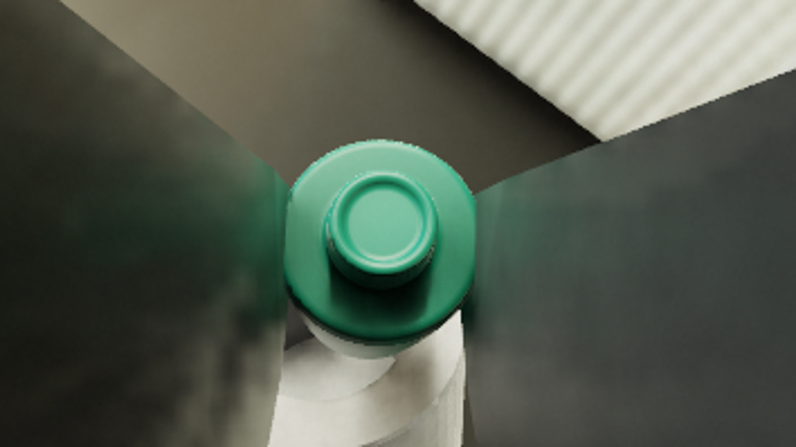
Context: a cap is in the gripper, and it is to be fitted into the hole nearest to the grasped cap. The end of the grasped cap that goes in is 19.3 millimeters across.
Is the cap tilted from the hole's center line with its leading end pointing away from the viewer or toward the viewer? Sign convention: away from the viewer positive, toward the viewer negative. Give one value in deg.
+26
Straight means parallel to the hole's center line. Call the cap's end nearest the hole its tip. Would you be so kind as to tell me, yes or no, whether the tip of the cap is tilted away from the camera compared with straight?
Yes
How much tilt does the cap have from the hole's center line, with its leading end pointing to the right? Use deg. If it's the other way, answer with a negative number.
-2
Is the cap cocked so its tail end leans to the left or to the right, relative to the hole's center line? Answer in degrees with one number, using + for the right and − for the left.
+2
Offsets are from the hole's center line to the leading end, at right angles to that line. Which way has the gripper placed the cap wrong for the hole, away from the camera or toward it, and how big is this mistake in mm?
Toward the camera, 1.1 mm.
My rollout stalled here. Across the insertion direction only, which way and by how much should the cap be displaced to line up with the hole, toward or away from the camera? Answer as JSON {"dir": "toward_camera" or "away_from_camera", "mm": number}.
{"dir": "away_from_camera", "mm": 1.1}
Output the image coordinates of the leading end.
[368, 287]
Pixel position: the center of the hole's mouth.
[319, 324]
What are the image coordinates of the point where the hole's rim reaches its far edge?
[312, 257]
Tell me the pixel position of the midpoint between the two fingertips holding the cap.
[370, 231]
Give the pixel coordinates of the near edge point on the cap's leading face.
[377, 360]
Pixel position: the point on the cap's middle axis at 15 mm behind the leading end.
[373, 257]
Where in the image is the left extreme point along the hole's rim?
[232, 335]
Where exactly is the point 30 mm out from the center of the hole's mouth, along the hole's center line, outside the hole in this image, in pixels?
[289, 148]
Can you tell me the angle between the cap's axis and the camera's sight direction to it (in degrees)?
12°
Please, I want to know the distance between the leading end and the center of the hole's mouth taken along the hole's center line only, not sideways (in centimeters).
0.75 cm
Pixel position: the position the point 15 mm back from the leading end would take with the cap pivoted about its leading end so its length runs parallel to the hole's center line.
[360, 200]
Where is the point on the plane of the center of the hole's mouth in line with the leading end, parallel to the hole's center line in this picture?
[372, 324]
